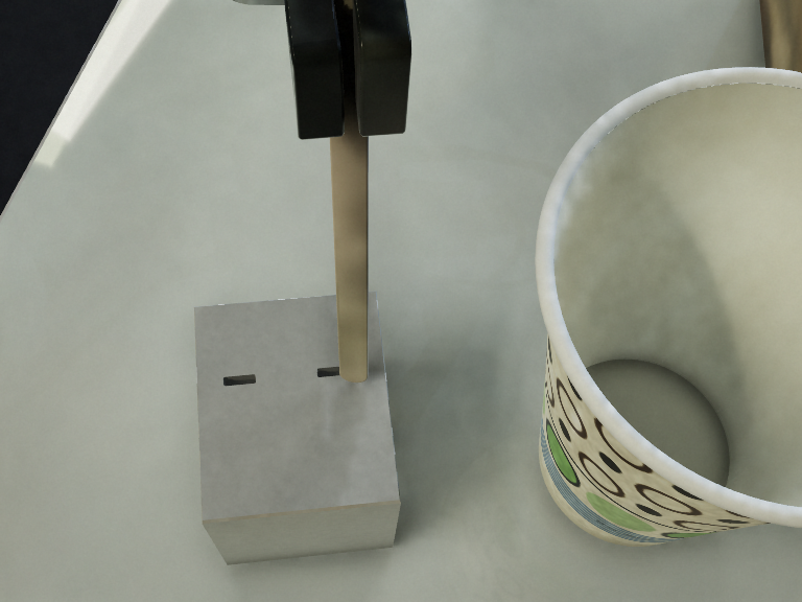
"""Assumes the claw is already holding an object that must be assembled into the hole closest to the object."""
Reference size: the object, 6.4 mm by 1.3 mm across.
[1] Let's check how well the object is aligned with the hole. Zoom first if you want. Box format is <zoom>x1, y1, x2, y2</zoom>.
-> <zoom>290, 310, 400, 420</zoom>
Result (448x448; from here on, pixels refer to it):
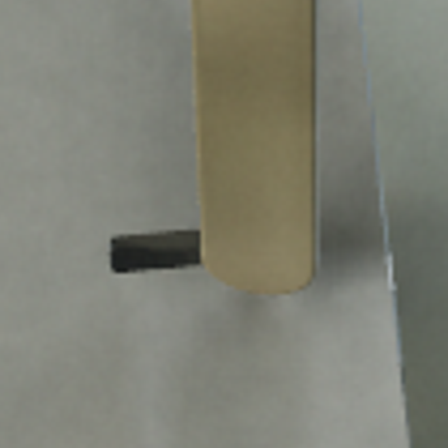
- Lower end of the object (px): [260, 286]
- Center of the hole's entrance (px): [174, 249]
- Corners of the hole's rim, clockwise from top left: [107, 237], [238, 225], [241, 261], [111, 273]
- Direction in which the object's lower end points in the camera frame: [-0.03, 0.57, 0.82]
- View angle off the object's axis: 31°
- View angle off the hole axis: 20°
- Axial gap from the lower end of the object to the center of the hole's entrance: 0.6 mm
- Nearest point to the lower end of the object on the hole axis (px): [174, 245]
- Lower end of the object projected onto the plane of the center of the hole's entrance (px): [260, 289]

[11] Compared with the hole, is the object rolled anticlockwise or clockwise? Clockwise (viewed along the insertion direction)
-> Clockwise

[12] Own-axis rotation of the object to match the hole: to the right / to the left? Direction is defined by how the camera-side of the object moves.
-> Right

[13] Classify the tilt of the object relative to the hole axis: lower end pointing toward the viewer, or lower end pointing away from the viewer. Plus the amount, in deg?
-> Toward, 11°

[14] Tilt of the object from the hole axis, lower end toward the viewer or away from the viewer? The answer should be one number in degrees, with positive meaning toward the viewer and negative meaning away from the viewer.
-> 11

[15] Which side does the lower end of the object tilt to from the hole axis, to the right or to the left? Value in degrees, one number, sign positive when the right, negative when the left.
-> 0

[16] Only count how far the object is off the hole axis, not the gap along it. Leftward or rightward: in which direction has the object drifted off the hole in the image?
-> Rightward

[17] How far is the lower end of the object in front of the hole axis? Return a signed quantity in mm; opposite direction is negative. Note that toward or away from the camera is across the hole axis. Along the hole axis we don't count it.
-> 2.5

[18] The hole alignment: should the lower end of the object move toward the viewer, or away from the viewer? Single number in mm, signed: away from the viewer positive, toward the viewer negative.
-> 2.5
